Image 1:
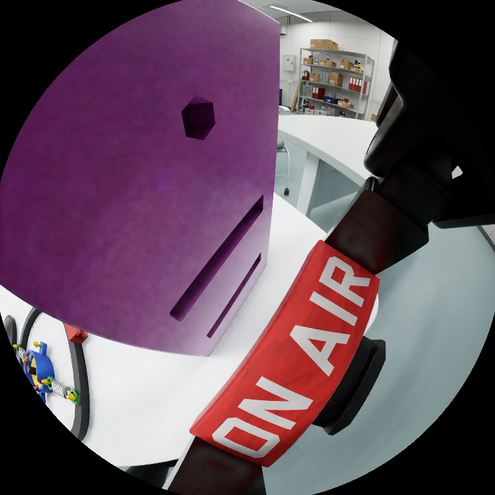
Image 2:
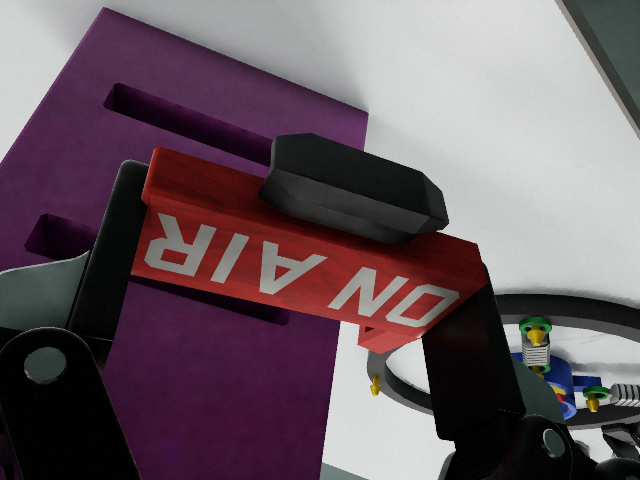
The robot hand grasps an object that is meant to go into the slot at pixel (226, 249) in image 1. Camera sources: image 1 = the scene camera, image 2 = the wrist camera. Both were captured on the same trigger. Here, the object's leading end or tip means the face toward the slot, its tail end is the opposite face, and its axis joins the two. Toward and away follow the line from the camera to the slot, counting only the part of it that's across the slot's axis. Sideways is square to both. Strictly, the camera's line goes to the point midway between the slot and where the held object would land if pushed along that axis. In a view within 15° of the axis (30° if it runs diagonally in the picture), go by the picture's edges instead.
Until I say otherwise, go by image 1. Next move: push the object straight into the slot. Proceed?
Not yet. Tilt the object's tail end 6° toward the top of the picture and 7° to the near side, pivoting on its leading end. Twist it 7° clockwise, as seen from its tail end. Shift the object 22.9 mm toward the top of the picture and 19.6 mm to the far side. Then push it straight in.
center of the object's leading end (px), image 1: (259, 339)
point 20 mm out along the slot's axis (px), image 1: (266, 268)
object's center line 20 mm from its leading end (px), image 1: (314, 369)
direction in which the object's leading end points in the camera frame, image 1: [-0.83, -0.51, 0.22]
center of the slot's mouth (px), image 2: (168, 271)
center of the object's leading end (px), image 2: (286, 289)
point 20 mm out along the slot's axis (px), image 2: (178, 237)
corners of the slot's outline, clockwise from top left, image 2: (43, 211), (294, 289), (287, 327), (21, 249)
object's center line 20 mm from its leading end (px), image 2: (321, 241)
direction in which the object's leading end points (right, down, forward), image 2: [-0.42, 0.58, 0.70]
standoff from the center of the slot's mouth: 31.5 mm
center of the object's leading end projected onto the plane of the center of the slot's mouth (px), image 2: (253, 334)
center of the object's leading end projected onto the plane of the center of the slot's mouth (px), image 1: (177, 289)
